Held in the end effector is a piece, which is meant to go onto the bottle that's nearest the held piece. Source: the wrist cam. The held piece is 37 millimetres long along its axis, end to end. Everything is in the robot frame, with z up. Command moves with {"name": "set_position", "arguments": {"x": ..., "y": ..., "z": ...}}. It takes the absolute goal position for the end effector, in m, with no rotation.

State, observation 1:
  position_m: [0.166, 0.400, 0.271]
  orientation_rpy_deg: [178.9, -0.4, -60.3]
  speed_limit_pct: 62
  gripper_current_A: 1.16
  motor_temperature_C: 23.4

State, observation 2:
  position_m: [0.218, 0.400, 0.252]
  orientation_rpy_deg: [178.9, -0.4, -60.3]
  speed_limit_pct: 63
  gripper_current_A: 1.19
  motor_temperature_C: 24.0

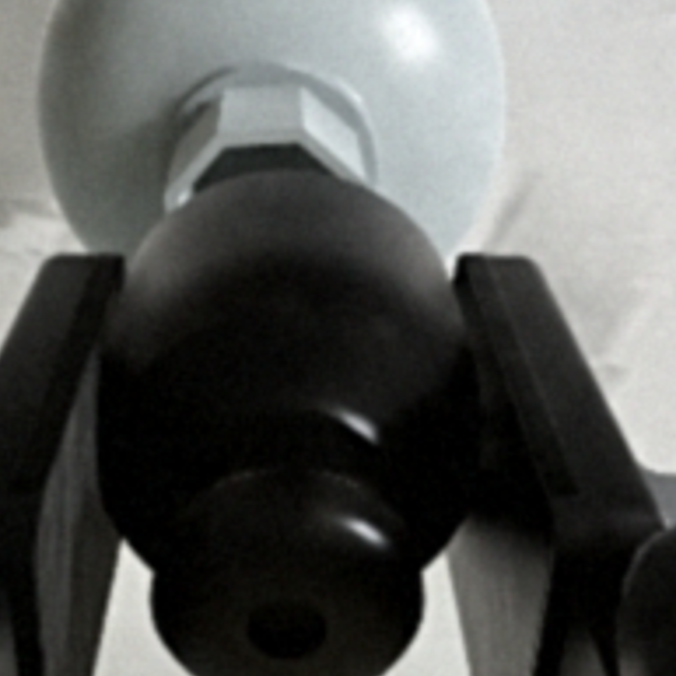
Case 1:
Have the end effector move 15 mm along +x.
{"name": "set_position", "arguments": {"x": 0.233, "y": 0.400, "z": 0.252}}
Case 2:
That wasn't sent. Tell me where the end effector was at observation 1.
[0.166, 0.400, 0.271]
